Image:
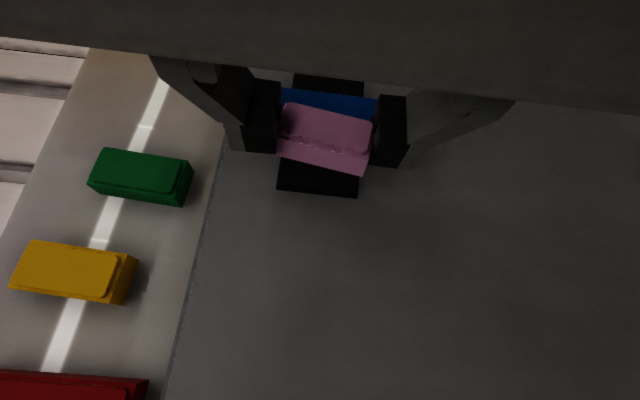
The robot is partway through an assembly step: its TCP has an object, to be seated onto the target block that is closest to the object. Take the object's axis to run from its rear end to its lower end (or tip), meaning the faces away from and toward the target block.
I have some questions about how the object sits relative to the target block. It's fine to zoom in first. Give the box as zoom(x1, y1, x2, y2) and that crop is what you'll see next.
zoom(230, 40, 470, 280)
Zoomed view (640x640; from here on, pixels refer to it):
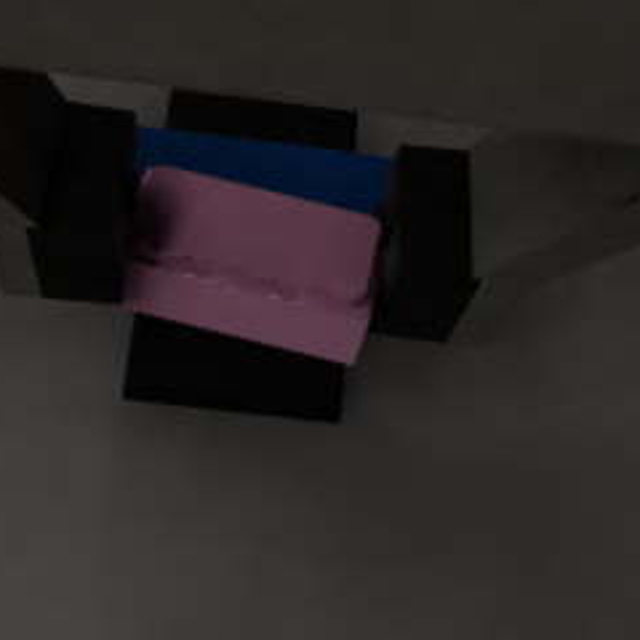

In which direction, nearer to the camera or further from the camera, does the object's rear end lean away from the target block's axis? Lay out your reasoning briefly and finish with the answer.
Lower end at (246, 288)
10 mm back along its center line: (254, 237)
If it were straight, that would be at (253, 245)
The difference has a component of 8.9 px further from the camera
At about 6.87 px/mm, that's 8.9 / 6.87 = 1.3 mm
Its rear end leans asin(1.3 / 10) = 7° that way, so its lower end points nearer to the camera
Final answer: Further

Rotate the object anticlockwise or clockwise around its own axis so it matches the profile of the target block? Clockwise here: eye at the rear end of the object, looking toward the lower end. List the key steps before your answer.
Across its lower end, its midline runs from (131, 259) to (364, 318)
Matched to the target block, that would run from (126, 273) to (365, 303)
So it's rolled about 9° clockwise
Final answer: Anticlockwise

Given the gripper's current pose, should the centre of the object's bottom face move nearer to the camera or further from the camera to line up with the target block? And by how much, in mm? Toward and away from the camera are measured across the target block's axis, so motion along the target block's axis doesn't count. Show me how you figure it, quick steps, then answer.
Lower end at (246, 288), target block at (258, 177)
Gap along the axis ≈ 4.0 mm
Pushed straight on, it lands at (244, 303)
Its miss has a component of 127.2 px nearer to the camera
Scale that way ≈ 5.94 px/mm
Offset = 127.2 / 5.94 = 21.4 mm
Final answer: Further, 21.4 mm

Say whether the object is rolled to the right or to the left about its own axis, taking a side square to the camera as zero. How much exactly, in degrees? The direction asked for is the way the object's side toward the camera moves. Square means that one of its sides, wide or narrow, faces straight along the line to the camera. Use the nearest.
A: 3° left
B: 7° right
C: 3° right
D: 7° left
D

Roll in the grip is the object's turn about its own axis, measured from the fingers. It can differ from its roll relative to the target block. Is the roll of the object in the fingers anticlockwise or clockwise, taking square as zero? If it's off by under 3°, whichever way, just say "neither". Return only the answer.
Clockwise

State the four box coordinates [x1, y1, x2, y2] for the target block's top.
[94, 120, 414, 236]

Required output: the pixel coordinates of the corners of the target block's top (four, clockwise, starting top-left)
(109, 120), (414, 158), (413, 236), (94, 197)

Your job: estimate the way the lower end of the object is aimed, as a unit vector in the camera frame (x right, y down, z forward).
[-0.09, 0.49, 0.87]
